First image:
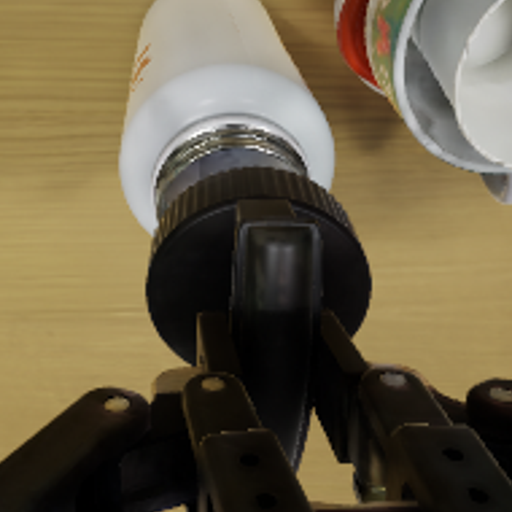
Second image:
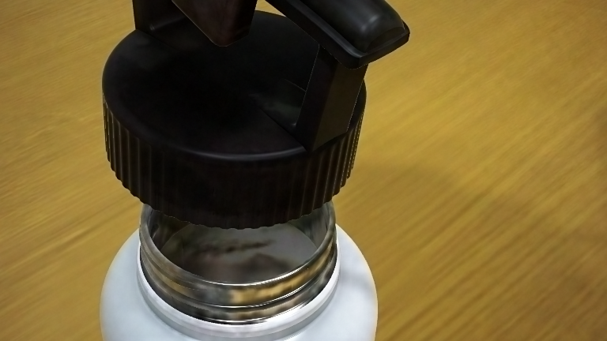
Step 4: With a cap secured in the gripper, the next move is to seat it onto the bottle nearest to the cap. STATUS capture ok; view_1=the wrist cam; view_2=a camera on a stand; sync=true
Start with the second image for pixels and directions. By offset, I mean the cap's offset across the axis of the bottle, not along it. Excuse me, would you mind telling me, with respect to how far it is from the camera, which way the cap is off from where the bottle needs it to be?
Too near the camera
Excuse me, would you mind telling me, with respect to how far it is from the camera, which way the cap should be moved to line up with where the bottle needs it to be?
Farther from the camera
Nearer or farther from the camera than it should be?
nearer
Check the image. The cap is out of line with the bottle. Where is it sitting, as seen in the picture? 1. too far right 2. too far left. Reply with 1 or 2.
2
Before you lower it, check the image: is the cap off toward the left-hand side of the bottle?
Yes
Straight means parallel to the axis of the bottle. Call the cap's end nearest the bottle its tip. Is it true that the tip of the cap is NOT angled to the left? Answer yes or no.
no
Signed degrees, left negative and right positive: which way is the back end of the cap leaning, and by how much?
+2.9°
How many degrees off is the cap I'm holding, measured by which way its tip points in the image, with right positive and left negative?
-2.9°
